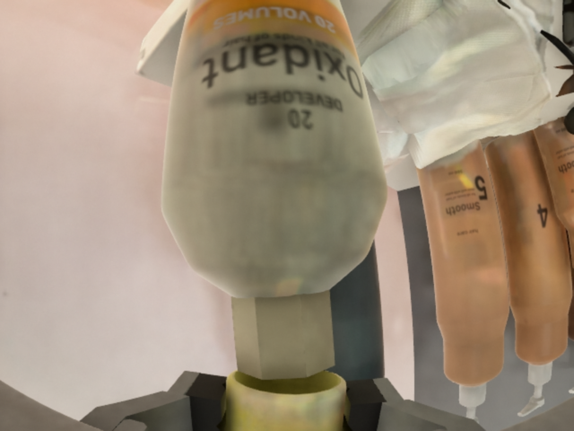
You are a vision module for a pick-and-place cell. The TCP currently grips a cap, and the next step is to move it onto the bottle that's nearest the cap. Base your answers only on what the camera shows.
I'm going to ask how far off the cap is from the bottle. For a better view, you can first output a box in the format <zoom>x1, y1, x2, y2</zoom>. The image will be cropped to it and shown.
<zoom>200, 251, 380, 431</zoom>
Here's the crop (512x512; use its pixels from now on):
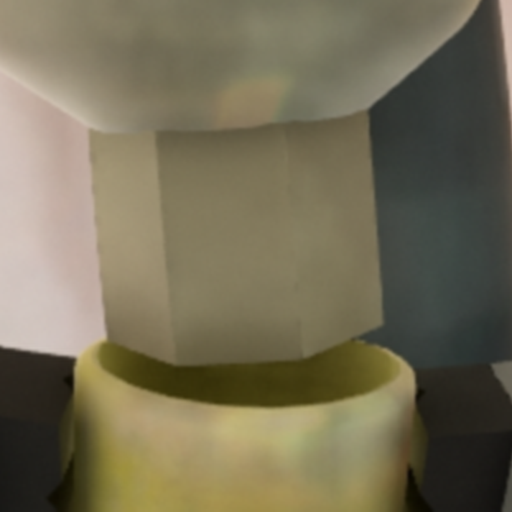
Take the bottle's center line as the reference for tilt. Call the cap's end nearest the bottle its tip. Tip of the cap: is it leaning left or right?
Right.
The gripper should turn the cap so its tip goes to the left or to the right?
So the tip goes to the left.
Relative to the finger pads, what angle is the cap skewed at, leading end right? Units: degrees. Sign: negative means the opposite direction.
0
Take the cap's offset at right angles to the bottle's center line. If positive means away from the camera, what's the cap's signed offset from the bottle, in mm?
-1.6 mm
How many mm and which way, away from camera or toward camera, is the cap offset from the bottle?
1.6 mm toward the camera.
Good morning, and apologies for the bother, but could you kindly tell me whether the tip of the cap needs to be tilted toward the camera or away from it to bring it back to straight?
Toward
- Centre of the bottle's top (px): [247, 320]
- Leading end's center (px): [246, 359]
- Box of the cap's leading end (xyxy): [75, 321, 416, 415]
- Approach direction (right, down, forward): [-0.08, -0.97, 0.21]
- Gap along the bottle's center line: 3.8 mm
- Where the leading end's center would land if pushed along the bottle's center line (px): [243, 325]
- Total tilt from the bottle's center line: 8 degrees
